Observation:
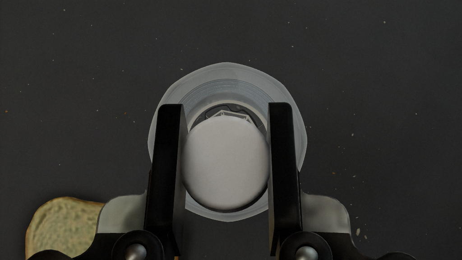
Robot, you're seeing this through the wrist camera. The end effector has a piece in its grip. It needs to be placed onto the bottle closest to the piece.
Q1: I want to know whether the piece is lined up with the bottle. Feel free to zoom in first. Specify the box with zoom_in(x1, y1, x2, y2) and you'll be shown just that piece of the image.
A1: zoom_in(100, 40, 320, 260)
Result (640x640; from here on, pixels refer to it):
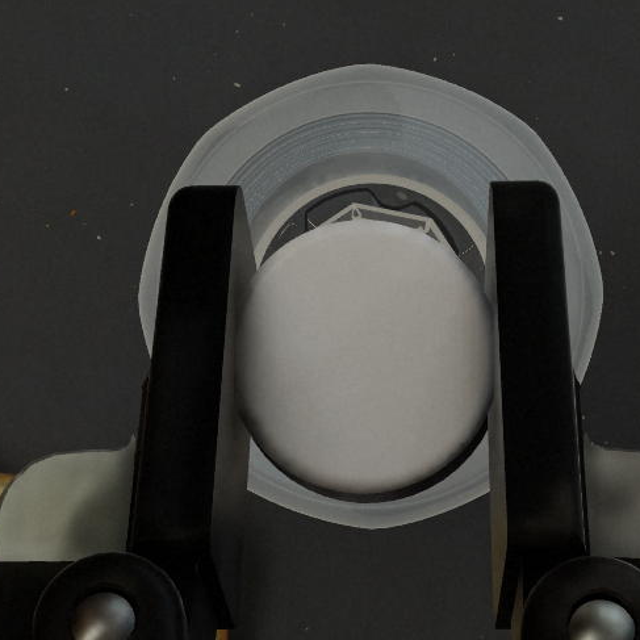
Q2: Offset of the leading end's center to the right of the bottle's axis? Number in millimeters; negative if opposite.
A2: -0.6
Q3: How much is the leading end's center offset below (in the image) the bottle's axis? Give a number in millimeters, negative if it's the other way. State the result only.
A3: 6.4
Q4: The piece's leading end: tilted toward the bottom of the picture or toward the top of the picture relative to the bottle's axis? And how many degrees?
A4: 8.1 degrees down
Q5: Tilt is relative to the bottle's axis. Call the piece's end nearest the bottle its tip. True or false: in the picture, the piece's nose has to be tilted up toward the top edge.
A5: True
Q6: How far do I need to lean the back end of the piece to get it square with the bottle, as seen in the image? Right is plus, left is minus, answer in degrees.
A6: 1.8°
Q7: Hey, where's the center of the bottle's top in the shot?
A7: (374, 304)
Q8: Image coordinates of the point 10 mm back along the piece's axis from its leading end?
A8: (364, 359)
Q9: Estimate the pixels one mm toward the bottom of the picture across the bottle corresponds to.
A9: 9.6
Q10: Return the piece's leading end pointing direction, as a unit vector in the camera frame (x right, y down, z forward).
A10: [0.02, 0.15, 0.99]
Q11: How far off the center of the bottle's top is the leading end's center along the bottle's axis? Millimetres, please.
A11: Can't tell exactly from nearly end-on: probably 0 to 17 mm. A side view would settle it.
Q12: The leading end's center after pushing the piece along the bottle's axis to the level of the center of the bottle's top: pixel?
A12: (367, 365)
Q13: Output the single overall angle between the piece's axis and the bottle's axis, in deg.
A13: 8.3
